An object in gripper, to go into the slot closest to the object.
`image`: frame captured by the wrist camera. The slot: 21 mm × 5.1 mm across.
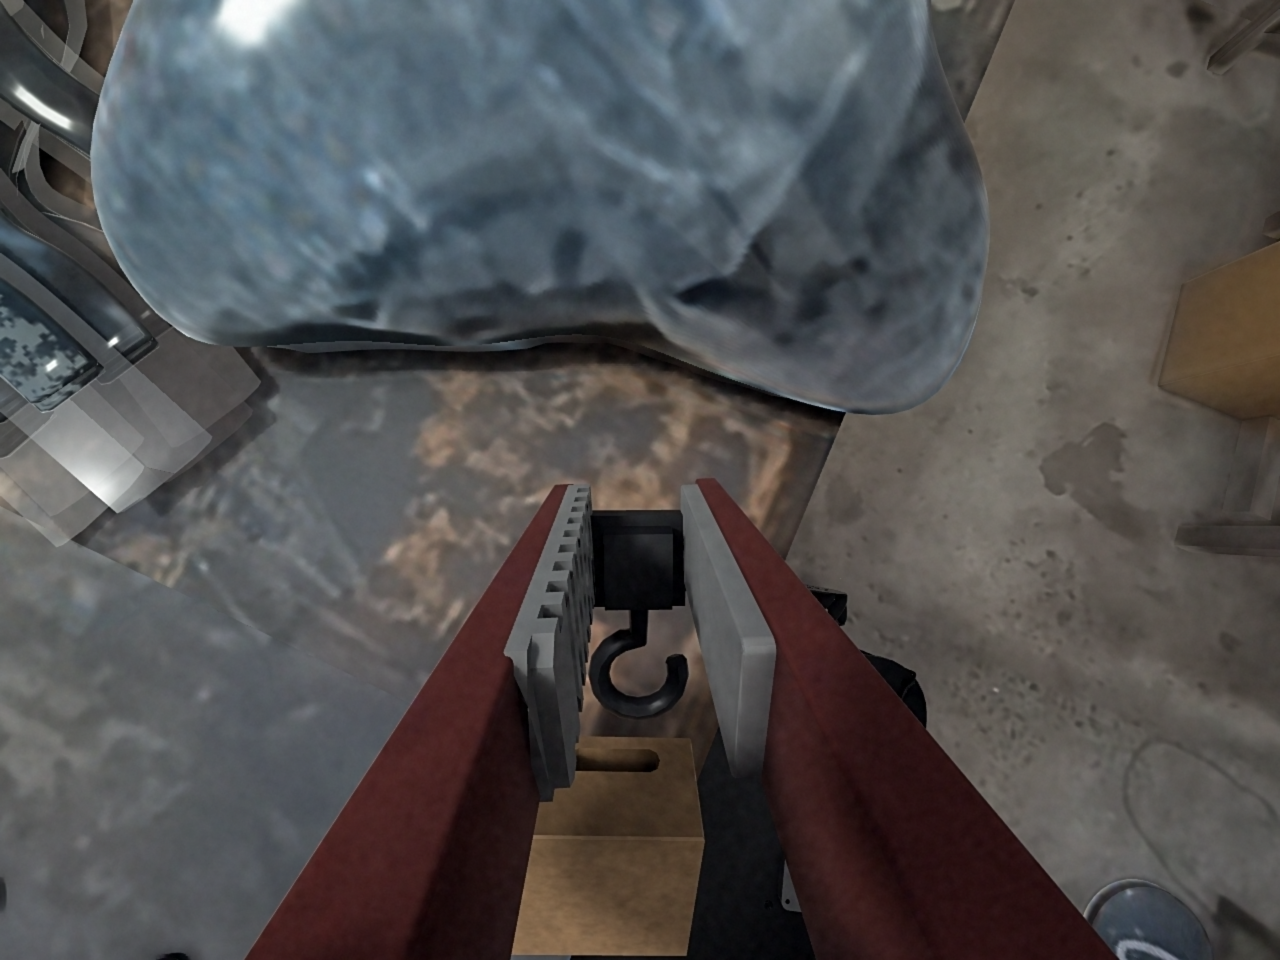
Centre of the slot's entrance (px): [613, 759]
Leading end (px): [638, 717]
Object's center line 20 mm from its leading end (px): [638, 628]
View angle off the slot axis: 34°
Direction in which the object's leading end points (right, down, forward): [0.00, 0.99, 0.17]
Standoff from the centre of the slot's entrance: 17.3 mm
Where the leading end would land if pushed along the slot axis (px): [635, 774]
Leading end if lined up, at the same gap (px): [615, 704]
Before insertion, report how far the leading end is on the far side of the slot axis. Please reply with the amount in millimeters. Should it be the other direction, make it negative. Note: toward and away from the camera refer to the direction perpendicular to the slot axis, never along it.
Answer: -2.9
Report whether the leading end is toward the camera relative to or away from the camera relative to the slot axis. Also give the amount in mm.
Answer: 2.9 mm toward
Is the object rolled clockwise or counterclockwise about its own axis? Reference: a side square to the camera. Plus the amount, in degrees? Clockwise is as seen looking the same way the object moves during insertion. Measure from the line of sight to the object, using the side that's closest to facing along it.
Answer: 1° counterclockwise
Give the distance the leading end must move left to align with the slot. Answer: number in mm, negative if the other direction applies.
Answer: 5.0
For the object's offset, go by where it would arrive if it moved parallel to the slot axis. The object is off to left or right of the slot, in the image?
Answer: Right
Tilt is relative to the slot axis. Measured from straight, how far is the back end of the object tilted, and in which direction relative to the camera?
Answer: 10°, away from the camera
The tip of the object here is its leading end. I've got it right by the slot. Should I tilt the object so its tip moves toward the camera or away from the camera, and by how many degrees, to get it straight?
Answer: Tip away from the camera, 10°
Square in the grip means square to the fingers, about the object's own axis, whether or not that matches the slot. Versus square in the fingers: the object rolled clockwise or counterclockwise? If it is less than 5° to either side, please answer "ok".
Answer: ok
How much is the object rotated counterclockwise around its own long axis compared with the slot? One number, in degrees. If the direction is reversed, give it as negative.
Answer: 0
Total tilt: 11°
